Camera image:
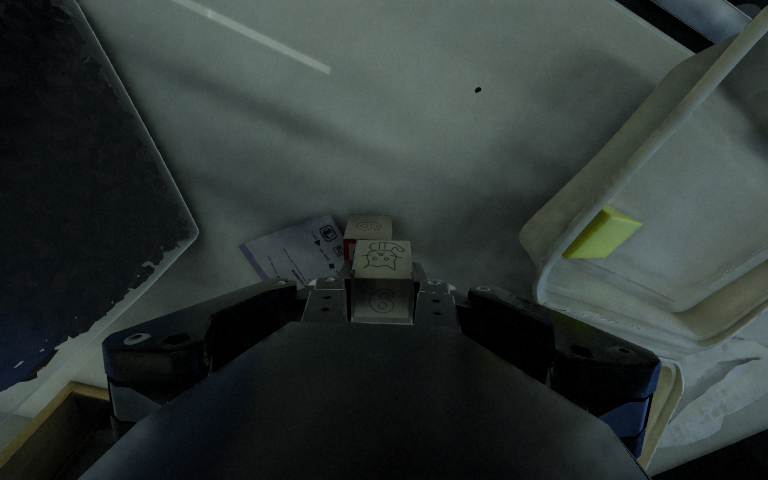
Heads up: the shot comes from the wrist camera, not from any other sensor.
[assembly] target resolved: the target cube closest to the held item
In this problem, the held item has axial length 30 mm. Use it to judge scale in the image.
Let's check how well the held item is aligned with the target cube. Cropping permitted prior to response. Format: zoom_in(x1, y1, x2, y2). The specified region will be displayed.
zoom_in(300, 170, 460, 330)
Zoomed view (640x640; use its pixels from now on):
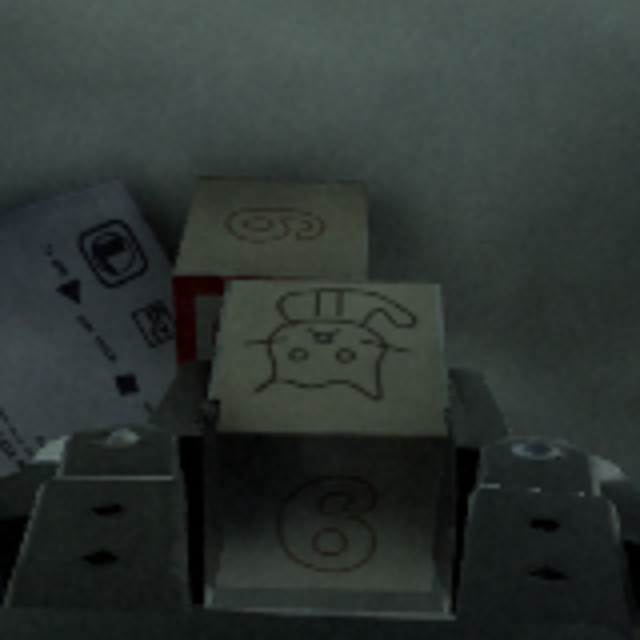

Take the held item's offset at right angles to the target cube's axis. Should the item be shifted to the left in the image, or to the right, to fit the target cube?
It should be shifted to the left.

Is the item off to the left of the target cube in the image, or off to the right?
It's off to the right.

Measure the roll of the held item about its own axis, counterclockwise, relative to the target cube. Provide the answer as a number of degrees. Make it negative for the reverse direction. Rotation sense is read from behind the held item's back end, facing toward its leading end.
+1

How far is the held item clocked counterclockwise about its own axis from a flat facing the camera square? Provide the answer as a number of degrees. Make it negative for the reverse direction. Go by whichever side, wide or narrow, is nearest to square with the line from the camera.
+1

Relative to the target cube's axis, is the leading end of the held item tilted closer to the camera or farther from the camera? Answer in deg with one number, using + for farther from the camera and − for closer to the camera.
-5

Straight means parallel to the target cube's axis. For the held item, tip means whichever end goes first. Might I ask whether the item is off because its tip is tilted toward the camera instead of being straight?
Yes

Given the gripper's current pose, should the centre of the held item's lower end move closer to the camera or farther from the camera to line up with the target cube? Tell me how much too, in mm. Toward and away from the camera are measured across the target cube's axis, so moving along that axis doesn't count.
Farther, 7 mm

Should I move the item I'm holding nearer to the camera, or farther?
I should move it farther.
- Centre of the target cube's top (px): (269, 358)
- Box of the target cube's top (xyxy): [170, 274, 367, 435]
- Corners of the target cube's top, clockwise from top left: (170, 274), (367, 281), (359, 435), (179, 429)
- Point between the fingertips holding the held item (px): (328, 436)
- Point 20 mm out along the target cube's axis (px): (258, 443)
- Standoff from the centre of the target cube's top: 9 mm
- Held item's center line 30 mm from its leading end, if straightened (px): (325, 504)
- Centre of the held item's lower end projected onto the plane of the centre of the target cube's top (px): (334, 324)
